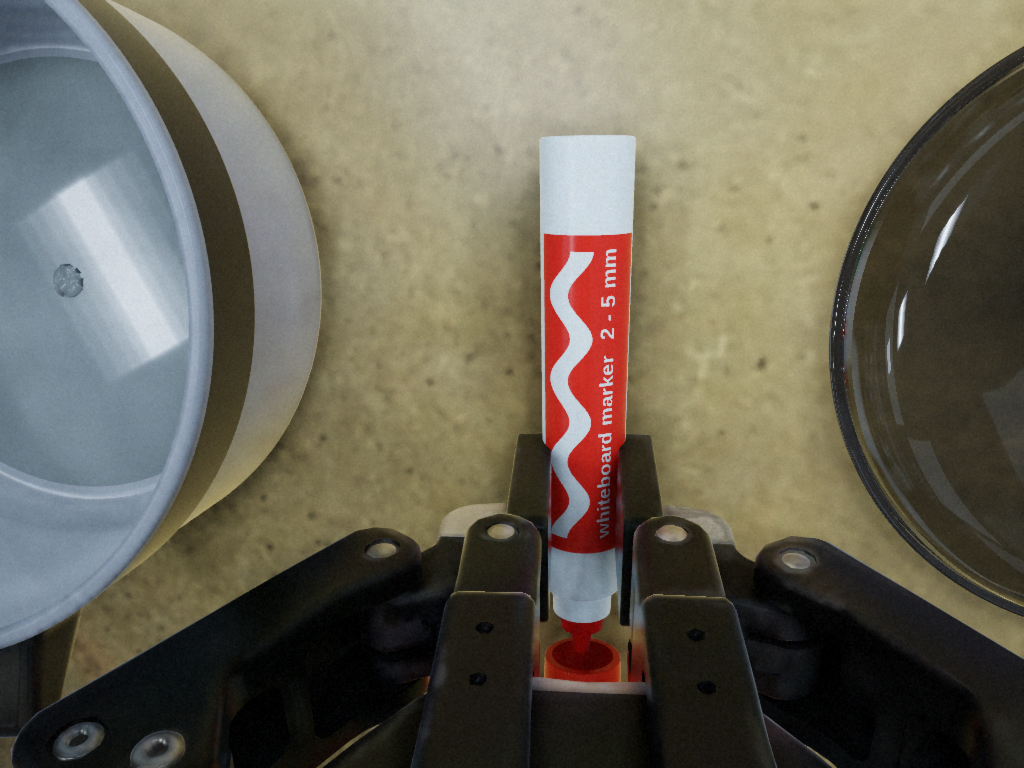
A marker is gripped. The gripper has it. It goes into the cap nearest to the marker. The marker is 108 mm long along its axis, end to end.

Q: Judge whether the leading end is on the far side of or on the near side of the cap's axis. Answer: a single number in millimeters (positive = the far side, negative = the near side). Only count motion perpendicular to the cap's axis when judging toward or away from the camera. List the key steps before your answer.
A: Leading end at (581, 648), cap at (582, 654)
Gap along the axis ≈ 0.5 mm
Pushed straight in, it lands at (581, 650)
Its miss has a component of 3.7 px to the far side
Scale that way ≈ 2.26 px/mm
Offset = 3.7 / 2.26 = 1.6 mm
Answer: +1.6
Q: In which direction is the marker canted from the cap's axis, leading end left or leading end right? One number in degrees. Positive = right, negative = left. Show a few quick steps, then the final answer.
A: Leading end at (581, 648)
50 mm back along its center line: (583, 432)
If it were straight, that would be at (584, 427)
The difference has a component of 0.8 px left
At about 4.85 px/mm, that's 0.8 / 4.85 = 0.2 mm
Its tail end leans asin(0.2 / 50) = 0° that way
Answer: 0
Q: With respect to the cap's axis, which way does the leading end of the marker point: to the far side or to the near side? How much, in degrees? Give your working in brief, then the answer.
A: If it were straight, the marker would be seen about 62° from end-on
It's seen about 58° from end-on
Its tail end leans 62 - 58 = 4° to the near side, so its leading end points to the far side
Answer: 4° to the far side
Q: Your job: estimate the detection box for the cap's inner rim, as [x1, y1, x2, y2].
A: [551, 640, 613, 670]
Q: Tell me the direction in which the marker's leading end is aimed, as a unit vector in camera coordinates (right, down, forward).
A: [0.01, 0.97, 0.25]
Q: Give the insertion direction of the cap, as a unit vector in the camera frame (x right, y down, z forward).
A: [0.00, 0.98, 0.18]
